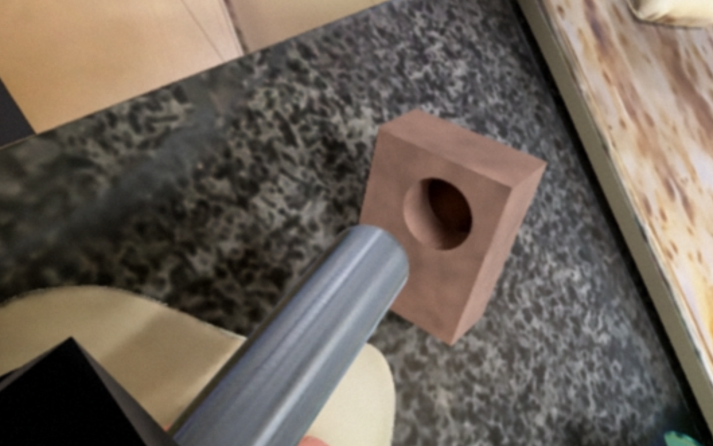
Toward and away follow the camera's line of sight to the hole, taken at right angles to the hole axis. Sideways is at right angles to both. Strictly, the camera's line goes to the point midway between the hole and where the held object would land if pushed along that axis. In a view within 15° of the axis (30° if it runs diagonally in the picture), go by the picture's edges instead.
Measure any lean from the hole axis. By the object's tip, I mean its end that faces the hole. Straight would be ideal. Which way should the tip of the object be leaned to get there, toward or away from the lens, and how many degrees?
Toward the lens, 7°

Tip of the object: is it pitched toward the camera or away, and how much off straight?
Away, 7°

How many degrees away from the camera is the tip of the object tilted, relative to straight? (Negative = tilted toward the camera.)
7°

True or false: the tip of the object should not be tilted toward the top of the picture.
True

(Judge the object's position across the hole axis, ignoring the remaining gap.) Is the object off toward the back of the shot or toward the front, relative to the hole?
Toward the front

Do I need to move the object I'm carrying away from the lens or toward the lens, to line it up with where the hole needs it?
I need to move it away from the lens.

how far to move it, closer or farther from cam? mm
farther, 3.7 mm
